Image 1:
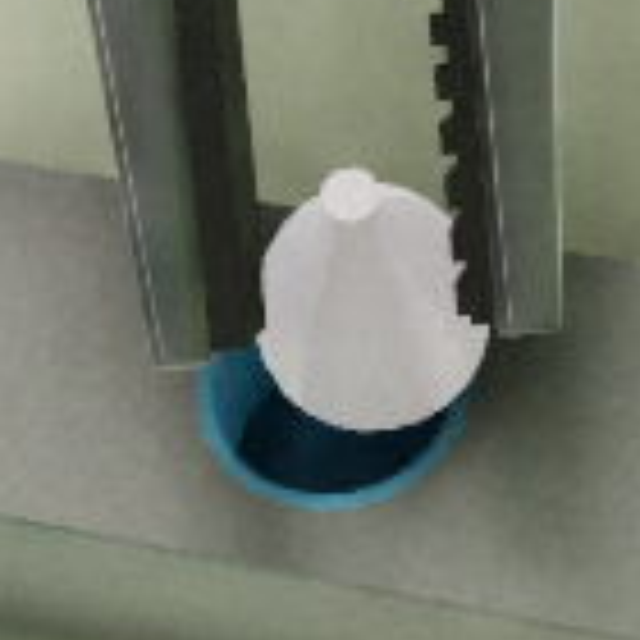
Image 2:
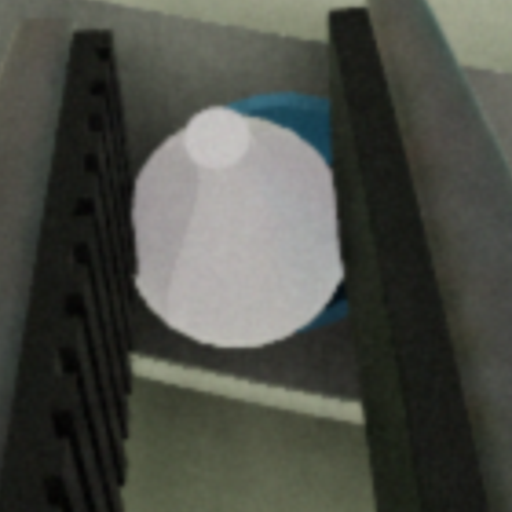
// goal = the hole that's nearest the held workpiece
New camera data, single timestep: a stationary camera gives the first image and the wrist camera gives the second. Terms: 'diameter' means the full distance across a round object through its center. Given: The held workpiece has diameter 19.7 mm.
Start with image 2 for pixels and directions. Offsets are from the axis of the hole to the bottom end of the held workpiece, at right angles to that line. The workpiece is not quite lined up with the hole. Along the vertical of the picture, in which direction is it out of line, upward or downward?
Downward
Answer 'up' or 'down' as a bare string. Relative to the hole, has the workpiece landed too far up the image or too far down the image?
down
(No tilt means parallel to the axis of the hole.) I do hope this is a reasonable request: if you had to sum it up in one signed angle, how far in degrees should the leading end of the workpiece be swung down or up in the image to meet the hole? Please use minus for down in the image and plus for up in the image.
+4°
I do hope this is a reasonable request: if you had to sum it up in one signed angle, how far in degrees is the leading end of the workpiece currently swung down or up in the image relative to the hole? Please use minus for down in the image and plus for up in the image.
-4°
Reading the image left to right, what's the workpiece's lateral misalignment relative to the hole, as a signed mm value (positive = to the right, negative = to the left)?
-4 mm
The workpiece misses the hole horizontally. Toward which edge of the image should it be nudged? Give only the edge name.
right
